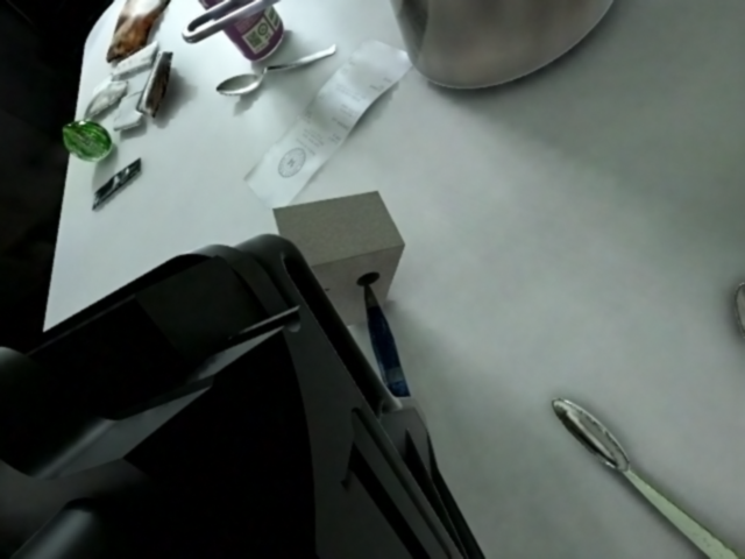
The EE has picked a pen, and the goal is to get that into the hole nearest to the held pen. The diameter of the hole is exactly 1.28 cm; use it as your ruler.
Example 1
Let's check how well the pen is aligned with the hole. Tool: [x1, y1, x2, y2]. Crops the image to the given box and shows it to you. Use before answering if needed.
[290, 230, 410, 350]
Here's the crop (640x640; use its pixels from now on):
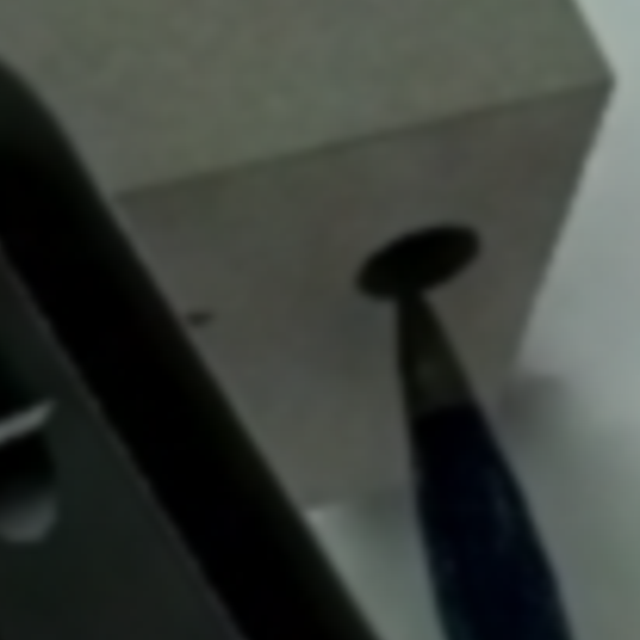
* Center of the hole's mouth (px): (418, 263)
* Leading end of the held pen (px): (406, 287)
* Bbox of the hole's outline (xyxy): [355, 225, 480, 299]
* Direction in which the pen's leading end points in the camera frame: [-0.27, -0.89, 0.38]

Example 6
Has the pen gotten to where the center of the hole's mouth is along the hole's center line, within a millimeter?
Yes
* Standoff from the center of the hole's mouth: 0.2 mm
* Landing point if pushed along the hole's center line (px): (405, 285)
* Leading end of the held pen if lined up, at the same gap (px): (419, 264)

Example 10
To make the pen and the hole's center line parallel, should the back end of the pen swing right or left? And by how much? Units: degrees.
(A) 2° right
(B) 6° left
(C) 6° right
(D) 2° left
C

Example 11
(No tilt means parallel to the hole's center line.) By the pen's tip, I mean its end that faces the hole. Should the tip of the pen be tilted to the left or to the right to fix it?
The tip should be tilted to the left.

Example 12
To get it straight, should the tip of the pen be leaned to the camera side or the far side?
Lean it 4° to the far side.

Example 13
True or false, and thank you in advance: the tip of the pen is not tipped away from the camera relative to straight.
True

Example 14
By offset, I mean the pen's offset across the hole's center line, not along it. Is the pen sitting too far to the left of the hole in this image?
Yes

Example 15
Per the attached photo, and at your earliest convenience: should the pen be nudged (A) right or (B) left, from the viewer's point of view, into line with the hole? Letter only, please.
A
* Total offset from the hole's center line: 4.1 mm
